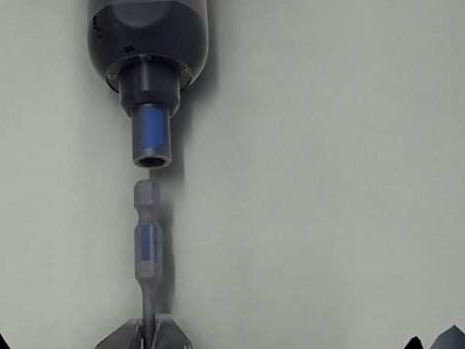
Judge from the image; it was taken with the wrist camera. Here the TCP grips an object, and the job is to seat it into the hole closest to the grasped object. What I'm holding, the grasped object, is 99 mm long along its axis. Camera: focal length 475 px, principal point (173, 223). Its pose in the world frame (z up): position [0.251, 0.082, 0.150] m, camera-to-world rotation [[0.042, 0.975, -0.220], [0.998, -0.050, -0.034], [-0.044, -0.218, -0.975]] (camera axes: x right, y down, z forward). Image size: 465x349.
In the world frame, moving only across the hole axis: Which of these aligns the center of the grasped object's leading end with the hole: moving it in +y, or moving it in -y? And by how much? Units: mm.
1.7 mm +y

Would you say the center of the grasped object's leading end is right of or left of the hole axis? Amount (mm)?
1.6 mm left

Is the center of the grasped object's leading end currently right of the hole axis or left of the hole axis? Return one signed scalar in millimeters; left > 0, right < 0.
1.6

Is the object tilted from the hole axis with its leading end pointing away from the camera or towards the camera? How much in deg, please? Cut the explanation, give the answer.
1° towards

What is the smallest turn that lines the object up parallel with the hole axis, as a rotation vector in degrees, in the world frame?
[0, -1, 1]

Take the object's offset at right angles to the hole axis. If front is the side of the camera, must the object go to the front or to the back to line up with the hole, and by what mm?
To the front, 1.8 mm.

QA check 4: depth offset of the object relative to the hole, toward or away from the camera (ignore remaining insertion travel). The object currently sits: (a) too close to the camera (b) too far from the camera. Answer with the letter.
b

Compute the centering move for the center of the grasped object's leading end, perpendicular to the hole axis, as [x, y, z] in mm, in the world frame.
[0.0, 1.7, 1.7]
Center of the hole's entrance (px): (152, 162)
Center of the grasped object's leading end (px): (146, 182)
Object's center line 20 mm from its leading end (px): (148, 256)
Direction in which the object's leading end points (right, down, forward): [-0.03, -0.98, 0.21]
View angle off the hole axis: 70°
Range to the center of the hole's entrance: 12.8 cm
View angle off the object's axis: 73°
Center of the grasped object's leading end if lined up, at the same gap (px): (152, 180)
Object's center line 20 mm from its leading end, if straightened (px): (148, 256)
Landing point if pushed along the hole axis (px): (146, 164)
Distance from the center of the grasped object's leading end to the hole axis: 2.4 mm
